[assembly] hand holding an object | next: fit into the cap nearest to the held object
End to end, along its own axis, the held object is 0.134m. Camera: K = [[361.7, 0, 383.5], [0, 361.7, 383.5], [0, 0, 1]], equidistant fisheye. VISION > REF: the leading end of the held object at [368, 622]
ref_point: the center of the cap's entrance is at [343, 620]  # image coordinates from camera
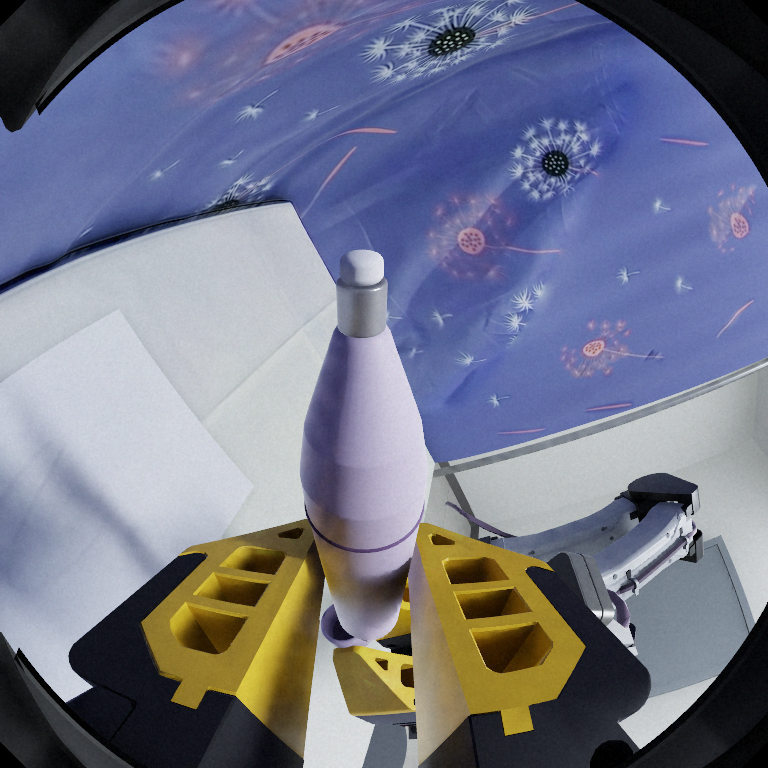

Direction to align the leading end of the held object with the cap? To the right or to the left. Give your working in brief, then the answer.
Leading end at [368, 622], cap at [343, 620]
Gap along the axis ≈ 5.1 mm
Pushed straight in, it lands at [371, 626]
Its miss has a component of 28.9 px to the right
Scale that way ≈ 2.37 px/mm
Offset = 28.9 / 2.37 = 12.2 mm
Answer: Left

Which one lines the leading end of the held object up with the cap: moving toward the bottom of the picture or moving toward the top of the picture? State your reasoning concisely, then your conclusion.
Leading end at [368, 622], cap at [343, 620]
Gap along the axis ≈ 5.1 mm
Pushed straight in, it lands at [371, 626]
Its miss has a component of 7.4 px toward the bottom of the picture
Scale that way ≈ 2.15 px/mm
Offset = 7.4 / 2.15 = 3.4 mm
Answer: Up

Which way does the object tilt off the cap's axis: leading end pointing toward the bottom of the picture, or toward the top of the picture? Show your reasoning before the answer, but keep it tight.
Leading end at [368, 622]
50 mm back along its center line: [366, 578]
If it were straight, that would be at [320, 560]
The difference has a component of 18.0 px toward the bottom of the picture
At about 3.0 px/mm, that's 18.0 / 3.0 = 6.0 mm
Its rear end leans asin(6.0 / 50) = 7° that way, so its leading end points toward the top of the picture
Answer: Up

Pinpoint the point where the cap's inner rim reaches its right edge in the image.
[365, 619]

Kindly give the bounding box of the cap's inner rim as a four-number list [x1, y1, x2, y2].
[322, 602, 364, 640]

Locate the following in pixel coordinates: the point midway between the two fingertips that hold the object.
[365, 534]

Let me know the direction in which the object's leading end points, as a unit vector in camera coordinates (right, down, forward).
[-0.03, 0.79, 0.61]
